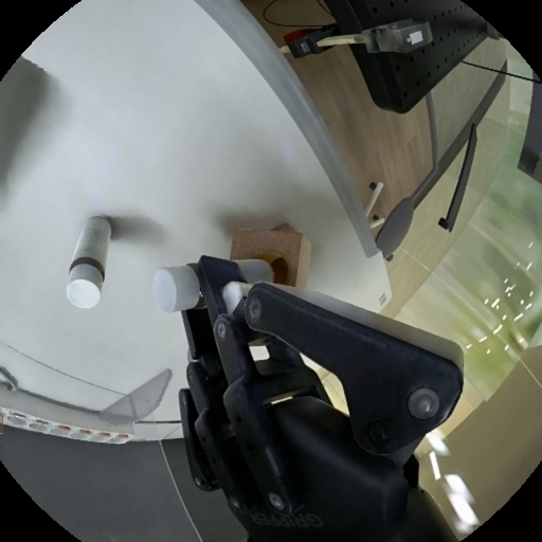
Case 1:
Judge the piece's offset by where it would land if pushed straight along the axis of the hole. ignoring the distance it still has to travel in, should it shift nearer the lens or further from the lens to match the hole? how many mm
nearer the lens, 4.8 mm
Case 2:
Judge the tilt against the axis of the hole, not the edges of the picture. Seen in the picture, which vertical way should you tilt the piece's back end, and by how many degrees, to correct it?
Up, 6°
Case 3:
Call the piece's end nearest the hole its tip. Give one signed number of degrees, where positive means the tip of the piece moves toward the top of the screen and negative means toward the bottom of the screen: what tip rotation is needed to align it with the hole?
-6
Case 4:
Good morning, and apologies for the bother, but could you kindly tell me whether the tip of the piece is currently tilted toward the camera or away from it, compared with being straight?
Toward
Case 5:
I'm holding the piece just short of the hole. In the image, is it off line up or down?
down
